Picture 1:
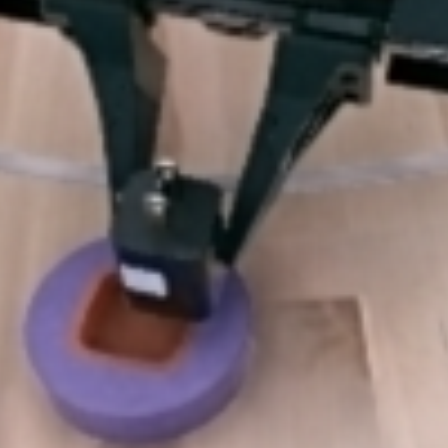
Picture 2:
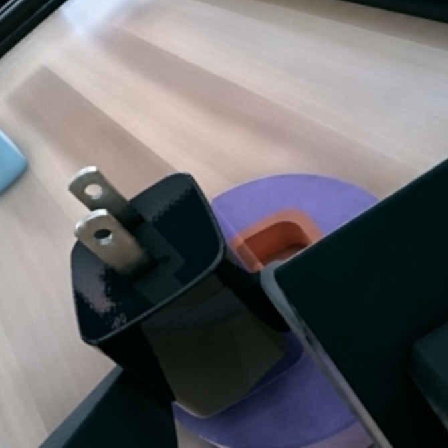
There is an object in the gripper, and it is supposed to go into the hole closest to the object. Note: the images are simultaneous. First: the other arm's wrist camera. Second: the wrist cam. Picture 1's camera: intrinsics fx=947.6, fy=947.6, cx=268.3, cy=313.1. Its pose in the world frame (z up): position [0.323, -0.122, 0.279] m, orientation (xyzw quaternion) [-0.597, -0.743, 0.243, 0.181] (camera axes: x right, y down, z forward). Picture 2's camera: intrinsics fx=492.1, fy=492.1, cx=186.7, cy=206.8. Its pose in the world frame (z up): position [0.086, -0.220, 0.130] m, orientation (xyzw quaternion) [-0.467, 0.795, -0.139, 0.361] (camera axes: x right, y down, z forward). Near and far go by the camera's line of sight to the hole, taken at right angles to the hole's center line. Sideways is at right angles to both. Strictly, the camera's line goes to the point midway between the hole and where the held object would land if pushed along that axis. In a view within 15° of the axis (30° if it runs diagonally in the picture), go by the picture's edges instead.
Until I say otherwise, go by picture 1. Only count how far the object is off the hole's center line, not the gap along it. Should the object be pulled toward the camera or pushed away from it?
pulled
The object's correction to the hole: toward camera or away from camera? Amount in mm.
Toward camera, 5.7 mm.
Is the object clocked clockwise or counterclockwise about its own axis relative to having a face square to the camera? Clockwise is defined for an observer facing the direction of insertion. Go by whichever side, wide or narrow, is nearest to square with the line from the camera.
Clockwise
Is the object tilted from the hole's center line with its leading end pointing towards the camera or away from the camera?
Away
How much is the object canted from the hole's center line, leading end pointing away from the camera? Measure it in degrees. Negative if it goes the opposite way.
5.8
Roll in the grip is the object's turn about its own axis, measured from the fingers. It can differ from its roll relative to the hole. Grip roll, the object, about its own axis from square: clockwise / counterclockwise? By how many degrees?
Clockwise, 0.3°
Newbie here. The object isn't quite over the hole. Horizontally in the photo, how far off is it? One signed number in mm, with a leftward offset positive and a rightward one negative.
-15.3 mm
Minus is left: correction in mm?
-15.3 mm
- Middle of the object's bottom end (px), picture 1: (177, 279)
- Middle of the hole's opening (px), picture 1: (137, 315)
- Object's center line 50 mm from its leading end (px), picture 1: (162, 189)
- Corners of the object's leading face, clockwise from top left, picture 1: (145, 234), (233, 251), (211, 327), (119, 309)
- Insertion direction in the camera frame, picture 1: [0.02, 0.58, 0.82]
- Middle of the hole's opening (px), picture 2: (262, 289)
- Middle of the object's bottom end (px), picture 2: (229, 337)
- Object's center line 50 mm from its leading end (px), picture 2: (98, 211)
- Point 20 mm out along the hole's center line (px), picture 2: (233, 251)
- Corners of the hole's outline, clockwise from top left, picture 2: (186, 273), (292, 211), (357, 309), (227, 379)
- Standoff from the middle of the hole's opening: 7.9 mm
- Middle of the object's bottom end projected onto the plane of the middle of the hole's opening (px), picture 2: (242, 349)
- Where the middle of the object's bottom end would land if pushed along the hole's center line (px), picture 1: (179, 293)
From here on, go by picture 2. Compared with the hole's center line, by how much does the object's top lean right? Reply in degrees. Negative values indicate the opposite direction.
-0.9
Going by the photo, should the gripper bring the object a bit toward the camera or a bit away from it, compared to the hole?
A bit away from the camera, 8.8 mm.
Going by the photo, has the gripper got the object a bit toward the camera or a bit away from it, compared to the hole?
A bit toward the camera, 8.8 mm.
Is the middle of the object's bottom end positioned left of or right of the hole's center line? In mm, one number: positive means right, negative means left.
-13.7
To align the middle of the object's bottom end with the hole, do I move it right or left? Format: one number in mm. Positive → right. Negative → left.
13.7
